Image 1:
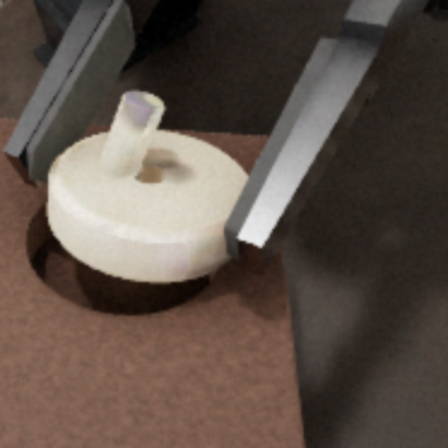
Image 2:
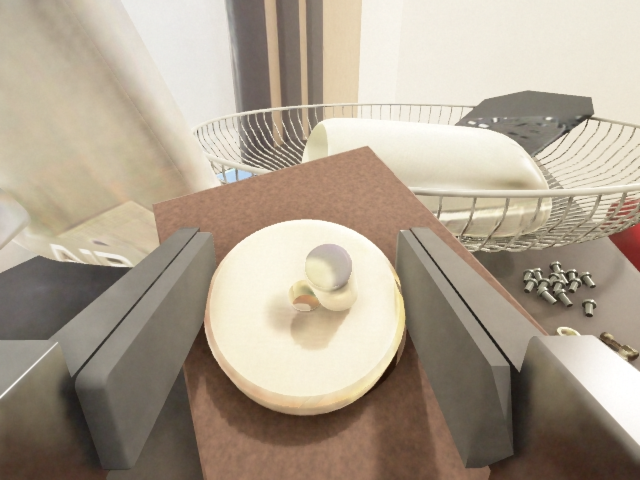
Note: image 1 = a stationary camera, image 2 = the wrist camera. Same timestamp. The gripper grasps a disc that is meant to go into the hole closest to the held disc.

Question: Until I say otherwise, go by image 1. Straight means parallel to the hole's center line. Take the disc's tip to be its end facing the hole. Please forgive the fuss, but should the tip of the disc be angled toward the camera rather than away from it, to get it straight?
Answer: No
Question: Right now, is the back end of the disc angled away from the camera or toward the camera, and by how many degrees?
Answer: Away from the camera, 6 degrees
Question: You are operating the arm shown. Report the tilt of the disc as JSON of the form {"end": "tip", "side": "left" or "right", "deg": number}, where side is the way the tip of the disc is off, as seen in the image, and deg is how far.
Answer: {"end": "tip", "side": "left", "deg": 2}
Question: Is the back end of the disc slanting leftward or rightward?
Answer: It slants rightward.
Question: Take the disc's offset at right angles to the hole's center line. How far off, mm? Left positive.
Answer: -4.4 mm
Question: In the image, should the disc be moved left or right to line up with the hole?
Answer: Left
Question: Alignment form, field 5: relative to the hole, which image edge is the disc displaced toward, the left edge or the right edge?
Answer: Right edge
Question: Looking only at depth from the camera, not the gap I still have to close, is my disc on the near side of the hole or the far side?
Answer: It's on the far side.
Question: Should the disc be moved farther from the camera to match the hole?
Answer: No
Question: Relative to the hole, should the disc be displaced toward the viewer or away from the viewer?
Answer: Toward the viewer
